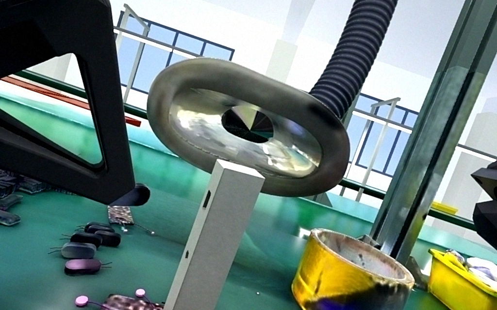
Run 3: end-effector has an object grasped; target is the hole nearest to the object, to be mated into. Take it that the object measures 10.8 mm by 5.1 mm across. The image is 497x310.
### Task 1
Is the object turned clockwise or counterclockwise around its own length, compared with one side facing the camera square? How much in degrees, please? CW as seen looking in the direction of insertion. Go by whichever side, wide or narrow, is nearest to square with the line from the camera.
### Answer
clockwise, 24.8°
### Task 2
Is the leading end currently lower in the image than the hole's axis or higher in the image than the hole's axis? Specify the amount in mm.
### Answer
lower, 3 mm
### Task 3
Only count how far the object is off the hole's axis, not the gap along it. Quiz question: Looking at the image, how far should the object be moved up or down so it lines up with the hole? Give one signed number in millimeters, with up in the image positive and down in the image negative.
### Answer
+3 mm
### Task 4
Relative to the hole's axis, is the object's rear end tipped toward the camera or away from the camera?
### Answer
toward
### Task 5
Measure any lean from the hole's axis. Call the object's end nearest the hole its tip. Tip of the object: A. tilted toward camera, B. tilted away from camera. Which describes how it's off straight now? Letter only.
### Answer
B
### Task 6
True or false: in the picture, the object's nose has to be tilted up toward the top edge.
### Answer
False
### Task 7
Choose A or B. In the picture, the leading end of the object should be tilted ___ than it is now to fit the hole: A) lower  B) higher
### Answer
A
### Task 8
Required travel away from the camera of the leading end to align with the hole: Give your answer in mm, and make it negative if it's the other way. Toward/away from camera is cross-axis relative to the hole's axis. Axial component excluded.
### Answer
-2
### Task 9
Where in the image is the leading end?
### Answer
x=148, y=195
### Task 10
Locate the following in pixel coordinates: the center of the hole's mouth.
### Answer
x=206, y=201
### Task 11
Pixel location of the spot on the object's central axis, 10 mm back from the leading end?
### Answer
x=127, y=194
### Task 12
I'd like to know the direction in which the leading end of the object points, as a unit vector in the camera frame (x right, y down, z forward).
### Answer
[0.75, 0.14, 0.64]
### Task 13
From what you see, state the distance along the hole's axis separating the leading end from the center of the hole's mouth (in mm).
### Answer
29 mm
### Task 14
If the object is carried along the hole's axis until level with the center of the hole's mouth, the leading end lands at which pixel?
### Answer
x=204, y=205
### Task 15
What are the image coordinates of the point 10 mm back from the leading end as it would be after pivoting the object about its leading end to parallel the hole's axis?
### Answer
x=127, y=190
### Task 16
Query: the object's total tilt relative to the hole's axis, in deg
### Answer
16.4°
